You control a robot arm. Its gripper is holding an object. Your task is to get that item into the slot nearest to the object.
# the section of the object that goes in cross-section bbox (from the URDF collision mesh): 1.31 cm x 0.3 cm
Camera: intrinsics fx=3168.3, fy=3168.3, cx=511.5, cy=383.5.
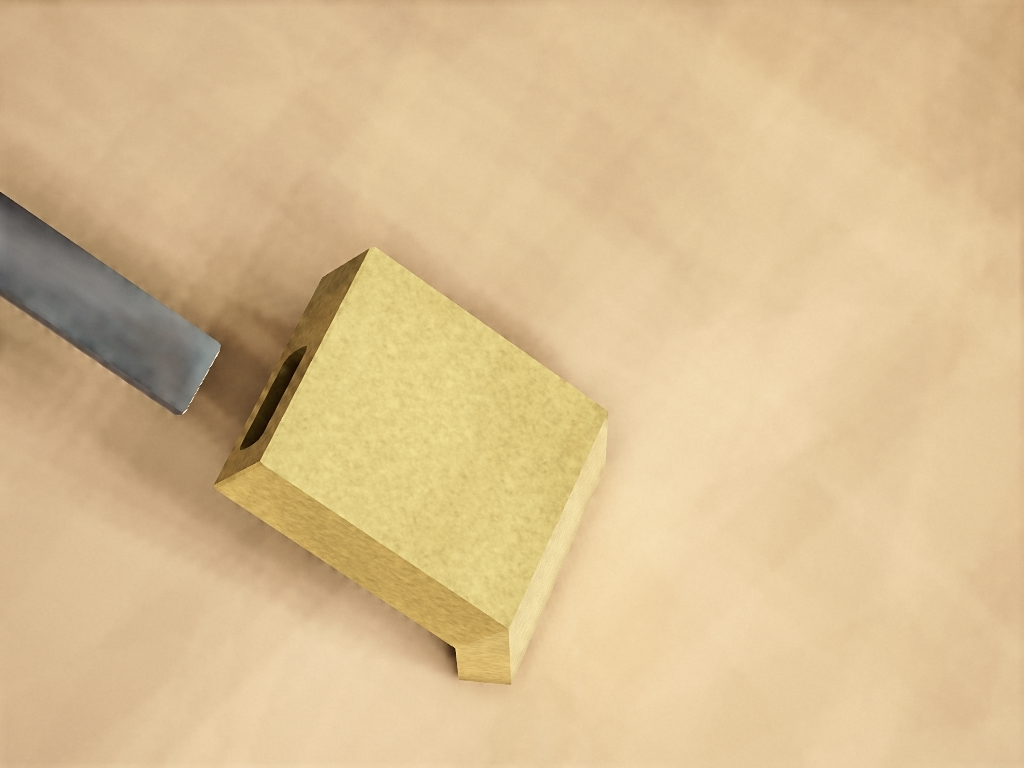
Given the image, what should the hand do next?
Turn the object 3 degrees counterclockwise, as seen from its back end. Move the object 3.9 mm up in the image and 9.2 mm closer to the camera. Then push it straight in.
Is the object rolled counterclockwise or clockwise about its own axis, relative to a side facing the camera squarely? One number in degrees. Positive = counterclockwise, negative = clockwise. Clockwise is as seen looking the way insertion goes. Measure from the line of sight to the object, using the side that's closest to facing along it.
23
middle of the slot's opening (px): (273, 397)
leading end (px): (201, 381)
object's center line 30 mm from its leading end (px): (32, 266)
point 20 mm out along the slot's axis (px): (160, 321)
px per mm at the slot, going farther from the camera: 1.7
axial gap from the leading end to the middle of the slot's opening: 8.0 mm
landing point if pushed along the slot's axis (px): (245, 411)
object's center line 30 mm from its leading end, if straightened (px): (31, 267)
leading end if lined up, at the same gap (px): (228, 367)
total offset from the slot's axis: 10.0 mm
